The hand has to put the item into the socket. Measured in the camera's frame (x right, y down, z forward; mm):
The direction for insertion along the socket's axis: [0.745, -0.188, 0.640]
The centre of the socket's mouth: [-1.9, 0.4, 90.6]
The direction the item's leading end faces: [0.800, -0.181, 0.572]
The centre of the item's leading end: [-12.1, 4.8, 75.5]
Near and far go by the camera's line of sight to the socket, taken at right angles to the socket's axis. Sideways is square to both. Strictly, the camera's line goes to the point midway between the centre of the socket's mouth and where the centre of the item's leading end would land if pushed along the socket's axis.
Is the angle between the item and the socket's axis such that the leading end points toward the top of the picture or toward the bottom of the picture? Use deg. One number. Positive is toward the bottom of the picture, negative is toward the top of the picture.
1
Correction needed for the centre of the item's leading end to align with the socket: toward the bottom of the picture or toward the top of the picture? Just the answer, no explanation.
up
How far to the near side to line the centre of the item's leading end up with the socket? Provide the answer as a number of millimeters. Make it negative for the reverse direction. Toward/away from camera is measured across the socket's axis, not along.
-5
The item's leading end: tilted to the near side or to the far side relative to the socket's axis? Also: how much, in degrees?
5 deg to the near side
